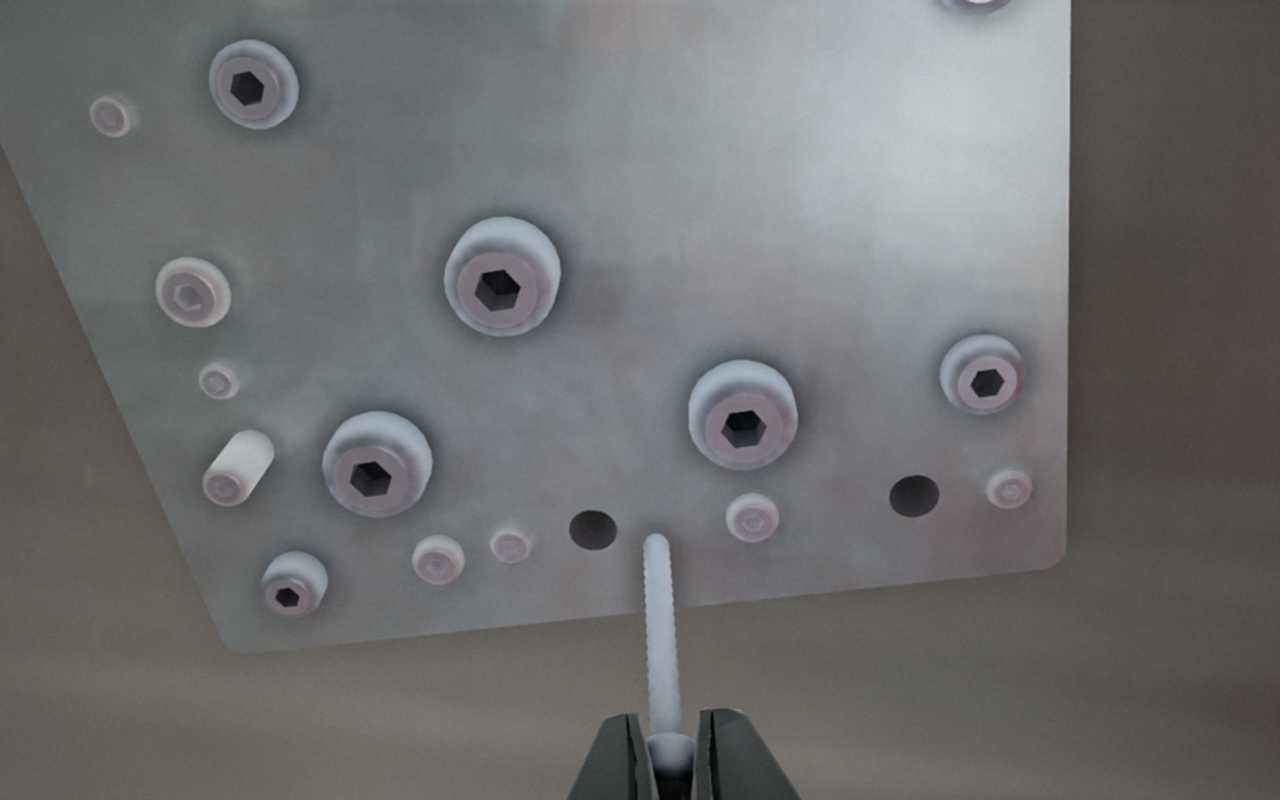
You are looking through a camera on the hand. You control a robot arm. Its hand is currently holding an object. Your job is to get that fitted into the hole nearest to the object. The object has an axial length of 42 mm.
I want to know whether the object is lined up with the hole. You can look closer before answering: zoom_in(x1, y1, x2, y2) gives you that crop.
zoom_in(570, 470, 840, 740)
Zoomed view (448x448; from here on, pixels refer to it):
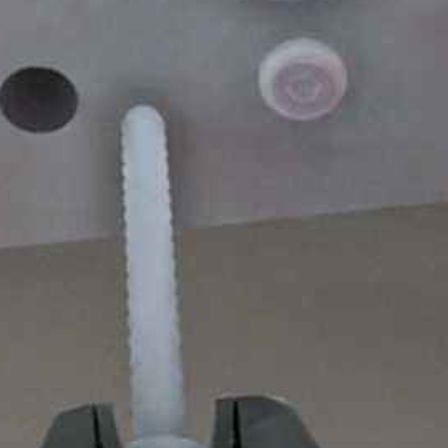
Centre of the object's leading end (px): (142, 120)
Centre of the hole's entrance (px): (38, 100)
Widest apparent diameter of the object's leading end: 43 px
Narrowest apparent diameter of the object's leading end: 36 px
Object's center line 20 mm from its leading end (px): (152, 289)
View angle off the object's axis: 33.6 degrees
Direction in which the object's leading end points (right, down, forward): [-0.02, -0.44, 0.90]
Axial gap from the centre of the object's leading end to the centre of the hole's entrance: 2.0 mm
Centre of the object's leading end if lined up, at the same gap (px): (36, 115)
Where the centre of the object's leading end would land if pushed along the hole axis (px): (143, 105)
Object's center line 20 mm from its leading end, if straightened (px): (135, 294)
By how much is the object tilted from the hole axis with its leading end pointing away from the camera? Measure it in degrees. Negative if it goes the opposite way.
1.5
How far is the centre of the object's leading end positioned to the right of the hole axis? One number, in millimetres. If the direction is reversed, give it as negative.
8.1
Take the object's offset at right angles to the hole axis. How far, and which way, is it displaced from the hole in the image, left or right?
8.1 mm right
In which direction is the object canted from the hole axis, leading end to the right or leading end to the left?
Left
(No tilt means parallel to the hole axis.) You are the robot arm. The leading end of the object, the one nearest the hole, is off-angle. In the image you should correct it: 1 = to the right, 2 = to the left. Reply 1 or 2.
1
